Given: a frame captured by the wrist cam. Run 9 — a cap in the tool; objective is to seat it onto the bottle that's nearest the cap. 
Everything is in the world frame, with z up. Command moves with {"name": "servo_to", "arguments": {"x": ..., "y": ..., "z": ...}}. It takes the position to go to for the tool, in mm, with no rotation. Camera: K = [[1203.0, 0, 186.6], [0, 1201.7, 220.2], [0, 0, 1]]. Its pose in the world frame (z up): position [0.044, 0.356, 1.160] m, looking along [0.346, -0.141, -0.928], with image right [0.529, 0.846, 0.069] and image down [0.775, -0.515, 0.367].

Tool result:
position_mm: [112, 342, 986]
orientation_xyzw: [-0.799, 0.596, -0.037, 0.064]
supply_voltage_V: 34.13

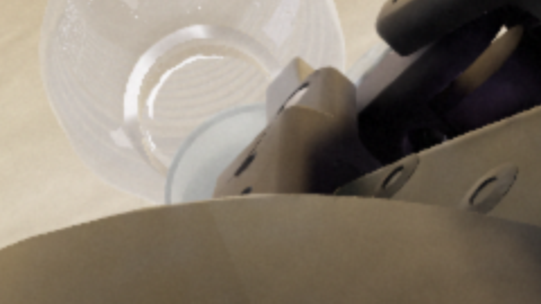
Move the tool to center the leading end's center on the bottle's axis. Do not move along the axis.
{"name": "servo_to", "arguments": {"x": 108, "y": 339, "z": 986}}
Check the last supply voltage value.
34.13 V
